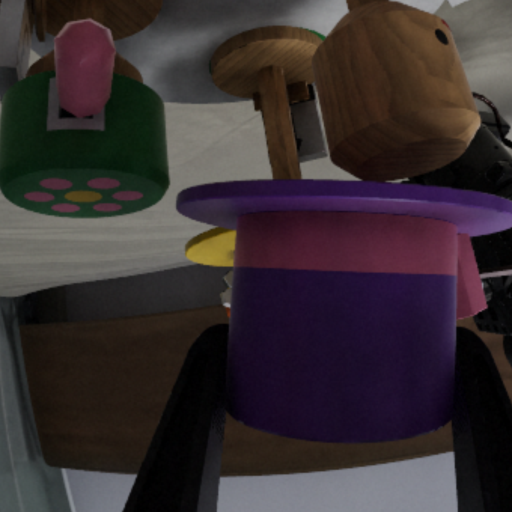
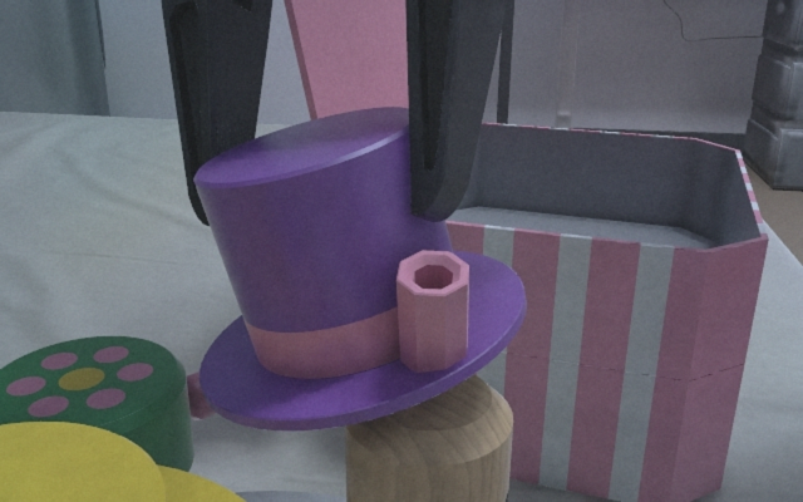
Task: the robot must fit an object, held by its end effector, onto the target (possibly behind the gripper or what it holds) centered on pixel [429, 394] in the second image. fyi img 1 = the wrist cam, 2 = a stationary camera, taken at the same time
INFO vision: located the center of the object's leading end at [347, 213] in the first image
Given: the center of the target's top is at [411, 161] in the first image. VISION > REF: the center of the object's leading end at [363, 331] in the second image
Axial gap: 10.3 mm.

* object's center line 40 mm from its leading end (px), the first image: [339, 389]
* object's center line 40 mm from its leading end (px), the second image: [314, 168]
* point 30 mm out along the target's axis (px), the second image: [431, 271]
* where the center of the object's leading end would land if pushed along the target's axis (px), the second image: [363, 370]
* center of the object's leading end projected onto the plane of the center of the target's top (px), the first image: [338, 171]
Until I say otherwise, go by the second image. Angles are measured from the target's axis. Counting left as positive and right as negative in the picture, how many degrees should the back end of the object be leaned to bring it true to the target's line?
-15°
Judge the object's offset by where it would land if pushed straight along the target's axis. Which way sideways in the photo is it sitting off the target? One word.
left
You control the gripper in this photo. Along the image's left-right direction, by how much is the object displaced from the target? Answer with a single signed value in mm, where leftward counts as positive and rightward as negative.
+15.0 mm
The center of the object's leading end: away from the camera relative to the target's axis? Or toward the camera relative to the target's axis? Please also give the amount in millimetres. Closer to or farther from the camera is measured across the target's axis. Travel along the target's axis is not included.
away, 10.5 mm
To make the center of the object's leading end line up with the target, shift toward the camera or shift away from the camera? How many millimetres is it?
toward, 10.5 mm
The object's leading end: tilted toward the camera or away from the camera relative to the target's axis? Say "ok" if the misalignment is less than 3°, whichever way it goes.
ok
